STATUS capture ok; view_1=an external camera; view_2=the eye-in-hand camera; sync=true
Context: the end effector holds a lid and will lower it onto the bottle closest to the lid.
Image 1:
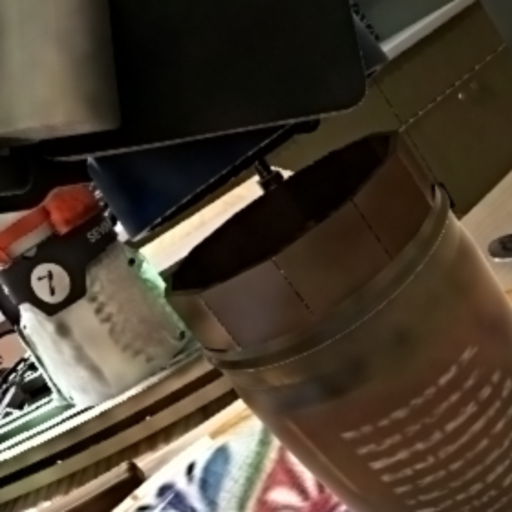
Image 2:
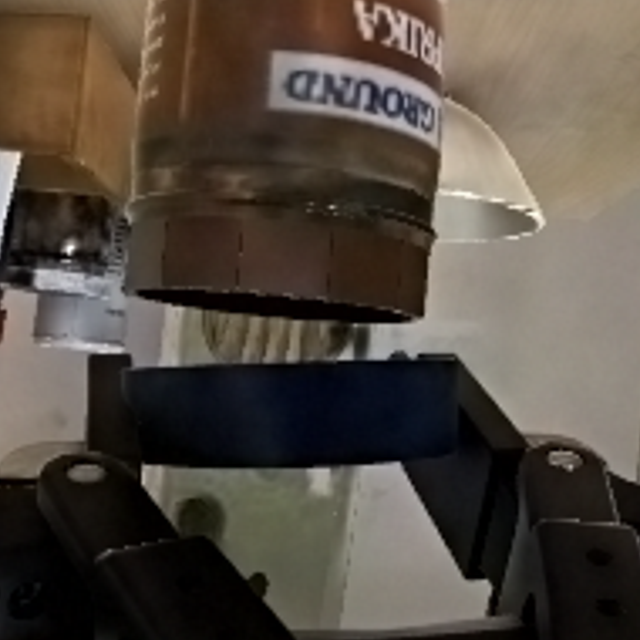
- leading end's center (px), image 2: (289, 366)
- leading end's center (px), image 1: (262, 153)
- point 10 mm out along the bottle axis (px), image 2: (264, 377)
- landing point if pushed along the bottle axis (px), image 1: (289, 193)
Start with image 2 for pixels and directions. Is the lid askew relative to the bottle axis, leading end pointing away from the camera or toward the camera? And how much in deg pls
1° away
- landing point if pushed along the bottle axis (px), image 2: (295, 313)
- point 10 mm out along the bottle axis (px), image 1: (242, 154)
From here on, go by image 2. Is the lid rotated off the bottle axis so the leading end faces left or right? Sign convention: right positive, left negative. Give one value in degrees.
-7
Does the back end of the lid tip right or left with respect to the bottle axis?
right
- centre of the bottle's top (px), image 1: (277, 207)
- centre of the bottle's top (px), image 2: (272, 309)
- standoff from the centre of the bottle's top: 0.0080 m
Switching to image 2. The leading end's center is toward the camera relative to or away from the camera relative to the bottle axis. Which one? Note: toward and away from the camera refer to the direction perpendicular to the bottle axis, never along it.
away
